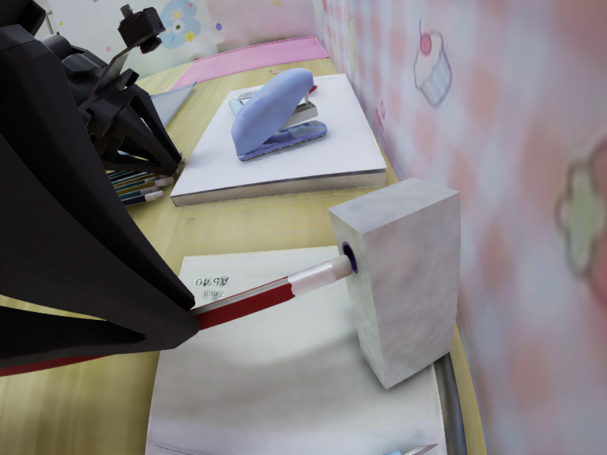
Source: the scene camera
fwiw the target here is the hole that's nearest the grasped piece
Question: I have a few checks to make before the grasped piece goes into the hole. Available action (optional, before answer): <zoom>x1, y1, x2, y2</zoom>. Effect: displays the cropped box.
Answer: <zoom>260, 200, 380, 320</zoom>
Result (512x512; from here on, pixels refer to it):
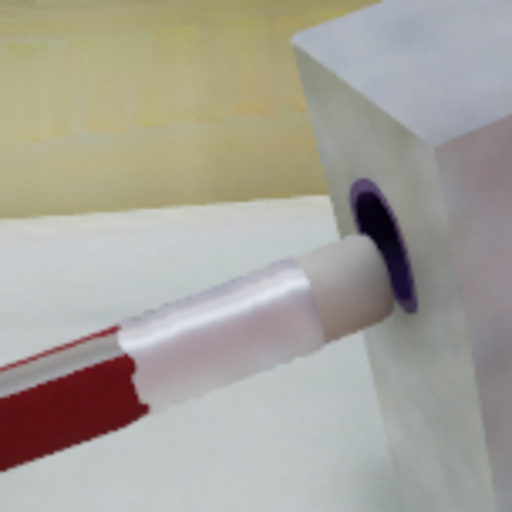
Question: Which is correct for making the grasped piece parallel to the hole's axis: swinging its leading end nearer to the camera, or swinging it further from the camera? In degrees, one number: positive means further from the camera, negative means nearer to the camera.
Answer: -1
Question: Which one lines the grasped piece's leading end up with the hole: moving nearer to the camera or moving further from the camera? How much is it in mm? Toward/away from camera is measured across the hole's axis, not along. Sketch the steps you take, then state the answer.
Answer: Leading end at [377, 270], hole at [382, 242]
Gap along the axis ≈ 0.6 mm
Pushed straight in, it lands at [385, 267]
Its miss has a component of 7.5 px further from the camera
Scale that way ≈ 3.79 px/mm
Offset = 7.5 / 3.79 = 2.0 mm
Final answer: 2.0 mm nearer
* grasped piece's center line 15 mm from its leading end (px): [183, 346]
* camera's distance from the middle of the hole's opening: 8.1 cm
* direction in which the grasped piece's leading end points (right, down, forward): [0.93, -0.33, 0.17]
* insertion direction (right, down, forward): [0.92, -0.35, 0.16]
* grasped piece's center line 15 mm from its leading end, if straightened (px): [184, 351]
